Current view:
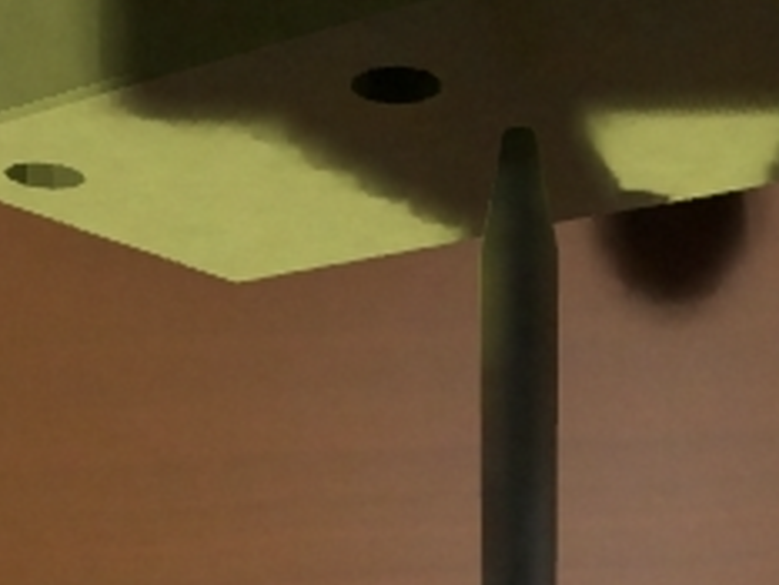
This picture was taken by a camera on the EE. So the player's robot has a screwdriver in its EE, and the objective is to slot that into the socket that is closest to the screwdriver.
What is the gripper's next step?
Move the screwdriver 7.3 mm left. Then push it straight in.
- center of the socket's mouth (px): (396, 85)
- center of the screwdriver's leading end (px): (518, 133)
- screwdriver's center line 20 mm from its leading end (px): (518, 478)
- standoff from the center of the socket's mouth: 2.7 mm
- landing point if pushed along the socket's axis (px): (518, 84)
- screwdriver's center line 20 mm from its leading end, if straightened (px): (523, 478)
